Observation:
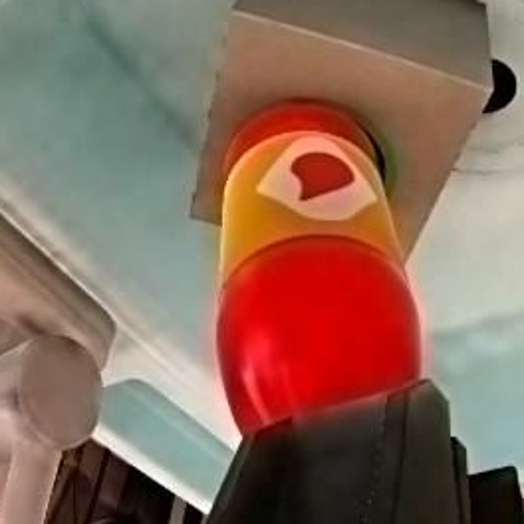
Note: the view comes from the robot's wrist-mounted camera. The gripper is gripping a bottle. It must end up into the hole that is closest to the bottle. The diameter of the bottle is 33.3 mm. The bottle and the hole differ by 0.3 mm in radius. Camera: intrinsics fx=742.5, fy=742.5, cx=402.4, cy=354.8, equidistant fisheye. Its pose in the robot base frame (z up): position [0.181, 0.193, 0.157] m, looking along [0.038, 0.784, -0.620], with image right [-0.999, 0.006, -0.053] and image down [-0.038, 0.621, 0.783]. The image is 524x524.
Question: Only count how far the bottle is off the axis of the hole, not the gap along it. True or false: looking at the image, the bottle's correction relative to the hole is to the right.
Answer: True

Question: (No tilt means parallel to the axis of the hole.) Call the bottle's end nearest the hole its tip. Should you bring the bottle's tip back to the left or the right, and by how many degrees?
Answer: The right, 10°

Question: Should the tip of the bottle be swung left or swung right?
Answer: It should be swung right.

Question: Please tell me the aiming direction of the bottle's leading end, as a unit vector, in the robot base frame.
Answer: [0.21, 0.12, -0.97]

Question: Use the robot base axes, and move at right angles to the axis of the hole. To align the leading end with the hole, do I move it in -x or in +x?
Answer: -x

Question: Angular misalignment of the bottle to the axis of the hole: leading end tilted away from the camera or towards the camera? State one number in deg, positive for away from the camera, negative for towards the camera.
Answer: 10

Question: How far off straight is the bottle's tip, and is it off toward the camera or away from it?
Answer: 10°, away from the camera

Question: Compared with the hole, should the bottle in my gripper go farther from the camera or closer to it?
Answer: It should go farther from the camera.

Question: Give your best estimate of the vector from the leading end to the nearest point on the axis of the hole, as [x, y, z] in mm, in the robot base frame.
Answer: [-1.2, 3.4, 0.0]

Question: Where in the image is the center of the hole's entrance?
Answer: x=310, y=169

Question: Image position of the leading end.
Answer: x=300, y=170

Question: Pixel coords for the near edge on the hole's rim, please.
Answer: x=326, y=109

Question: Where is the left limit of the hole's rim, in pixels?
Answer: x=237, y=152

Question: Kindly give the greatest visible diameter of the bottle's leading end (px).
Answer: 151 px

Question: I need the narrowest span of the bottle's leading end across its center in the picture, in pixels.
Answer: 129 px

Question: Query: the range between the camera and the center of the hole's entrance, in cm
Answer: 17.0 cm

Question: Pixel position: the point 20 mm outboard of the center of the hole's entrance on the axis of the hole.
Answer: x=296, y=227

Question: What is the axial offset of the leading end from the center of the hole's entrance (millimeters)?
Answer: 5 mm

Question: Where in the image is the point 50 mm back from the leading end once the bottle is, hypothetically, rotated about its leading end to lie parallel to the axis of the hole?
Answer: x=258, y=348

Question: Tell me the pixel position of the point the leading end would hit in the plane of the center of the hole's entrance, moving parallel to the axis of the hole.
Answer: x=303, y=157

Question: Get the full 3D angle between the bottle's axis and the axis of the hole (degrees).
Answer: 14 degrees
